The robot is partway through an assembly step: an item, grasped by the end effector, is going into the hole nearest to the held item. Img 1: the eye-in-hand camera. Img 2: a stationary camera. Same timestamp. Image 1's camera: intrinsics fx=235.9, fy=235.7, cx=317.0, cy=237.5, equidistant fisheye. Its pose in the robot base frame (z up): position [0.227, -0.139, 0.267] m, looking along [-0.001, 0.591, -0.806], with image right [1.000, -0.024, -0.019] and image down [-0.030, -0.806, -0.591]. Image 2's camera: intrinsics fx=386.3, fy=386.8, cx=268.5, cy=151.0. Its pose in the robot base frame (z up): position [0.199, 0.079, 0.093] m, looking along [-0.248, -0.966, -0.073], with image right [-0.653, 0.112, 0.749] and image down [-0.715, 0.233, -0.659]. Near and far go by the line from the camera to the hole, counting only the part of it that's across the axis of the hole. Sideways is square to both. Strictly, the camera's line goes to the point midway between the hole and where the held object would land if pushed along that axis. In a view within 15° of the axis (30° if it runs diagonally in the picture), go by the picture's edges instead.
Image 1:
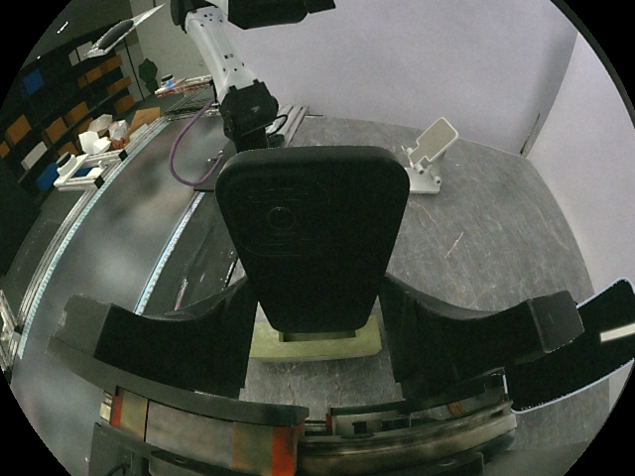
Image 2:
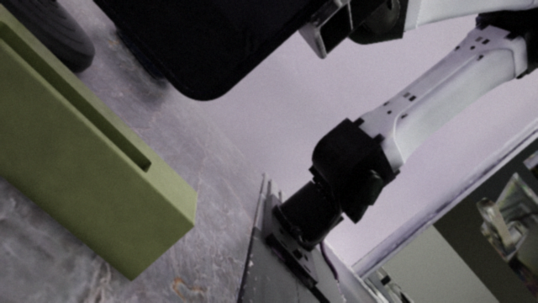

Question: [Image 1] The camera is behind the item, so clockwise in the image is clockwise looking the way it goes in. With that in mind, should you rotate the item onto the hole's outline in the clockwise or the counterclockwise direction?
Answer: Rotate it in the counterclockwise direction.

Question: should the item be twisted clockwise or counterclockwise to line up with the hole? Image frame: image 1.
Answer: counterclockwise

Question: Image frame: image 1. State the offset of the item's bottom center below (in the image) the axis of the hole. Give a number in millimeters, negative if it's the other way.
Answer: 3

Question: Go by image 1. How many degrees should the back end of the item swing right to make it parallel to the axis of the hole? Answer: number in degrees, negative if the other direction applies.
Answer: 0

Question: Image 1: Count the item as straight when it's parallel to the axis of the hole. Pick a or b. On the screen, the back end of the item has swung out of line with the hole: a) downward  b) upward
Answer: b
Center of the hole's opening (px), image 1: [319, 332]
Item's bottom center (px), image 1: [319, 327]
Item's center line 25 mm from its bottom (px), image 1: [318, 314]
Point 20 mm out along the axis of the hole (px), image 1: [319, 327]
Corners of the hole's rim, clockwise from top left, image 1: [278, 326], [358, 321], [360, 336], [278, 342]
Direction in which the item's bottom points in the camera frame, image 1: [0.03, 0.69, 0.72]
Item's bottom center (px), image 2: [137, 43]
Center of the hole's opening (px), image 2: [76, 99]
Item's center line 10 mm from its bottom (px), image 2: [154, 26]
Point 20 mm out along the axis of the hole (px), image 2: [111, 65]
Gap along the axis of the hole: 33 mm
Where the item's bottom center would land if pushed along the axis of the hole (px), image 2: [78, 98]
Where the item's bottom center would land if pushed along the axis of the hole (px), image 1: [319, 335]
